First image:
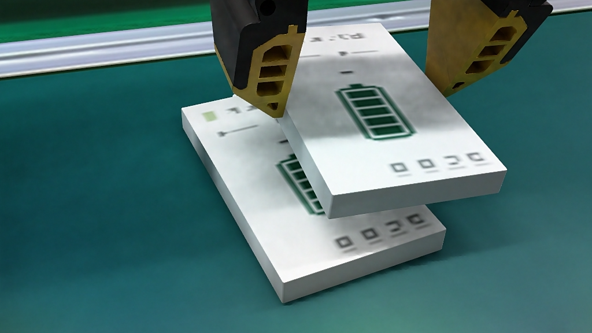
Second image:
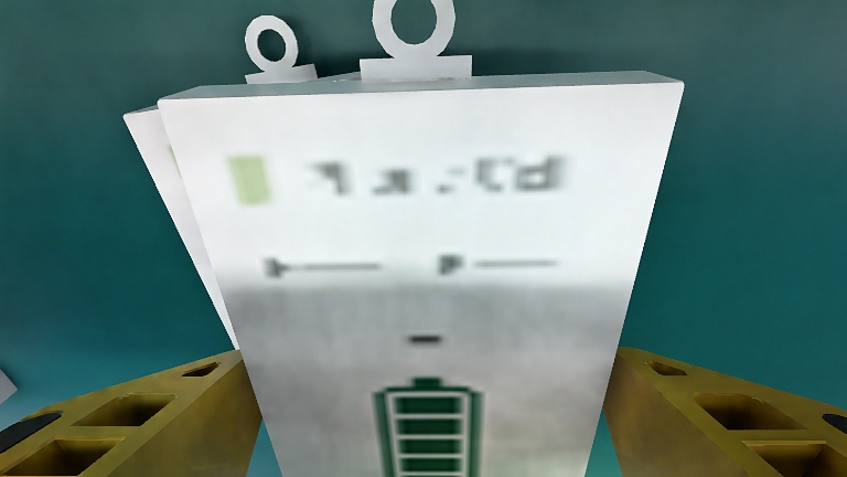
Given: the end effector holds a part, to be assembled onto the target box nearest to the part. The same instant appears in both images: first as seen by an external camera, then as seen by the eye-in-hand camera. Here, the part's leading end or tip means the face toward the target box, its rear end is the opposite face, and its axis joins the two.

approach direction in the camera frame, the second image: [0.08, -0.47, 0.88]
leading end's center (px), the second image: (428, 358)
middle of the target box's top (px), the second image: (340, 317)
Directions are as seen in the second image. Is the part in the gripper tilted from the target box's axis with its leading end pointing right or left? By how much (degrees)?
left, 3 degrees
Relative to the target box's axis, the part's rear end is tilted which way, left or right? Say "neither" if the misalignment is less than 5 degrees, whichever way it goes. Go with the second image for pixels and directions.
neither
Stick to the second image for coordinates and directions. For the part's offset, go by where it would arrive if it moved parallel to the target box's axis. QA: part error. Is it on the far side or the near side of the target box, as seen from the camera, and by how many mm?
Near side, 12 mm
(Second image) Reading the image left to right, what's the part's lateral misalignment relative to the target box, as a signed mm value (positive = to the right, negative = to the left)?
+26 mm
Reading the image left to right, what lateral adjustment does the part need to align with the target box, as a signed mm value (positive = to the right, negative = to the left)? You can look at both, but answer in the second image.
-26 mm
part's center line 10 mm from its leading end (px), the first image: (359, 97)
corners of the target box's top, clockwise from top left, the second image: (118, 113), (437, 61), (488, 453), (286, 457)
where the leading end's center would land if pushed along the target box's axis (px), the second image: (433, 309)
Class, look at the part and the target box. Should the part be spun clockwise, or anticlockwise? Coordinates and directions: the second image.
anticlockwise
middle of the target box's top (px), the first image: (300, 162)
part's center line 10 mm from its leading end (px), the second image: (428, 390)
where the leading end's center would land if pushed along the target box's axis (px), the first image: (353, 148)
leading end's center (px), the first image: (356, 115)
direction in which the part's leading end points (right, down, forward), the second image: [0.02, -0.48, 0.88]
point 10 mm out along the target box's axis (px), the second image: (330, 339)
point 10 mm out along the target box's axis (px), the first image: (301, 145)
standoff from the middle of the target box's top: 20 mm
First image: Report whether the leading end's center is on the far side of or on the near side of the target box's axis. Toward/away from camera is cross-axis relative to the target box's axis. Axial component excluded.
far side
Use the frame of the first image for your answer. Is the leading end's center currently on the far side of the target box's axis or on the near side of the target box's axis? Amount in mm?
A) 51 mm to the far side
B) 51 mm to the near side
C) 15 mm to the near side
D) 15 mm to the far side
D
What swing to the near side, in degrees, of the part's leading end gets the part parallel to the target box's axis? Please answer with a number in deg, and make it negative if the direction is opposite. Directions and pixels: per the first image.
-1
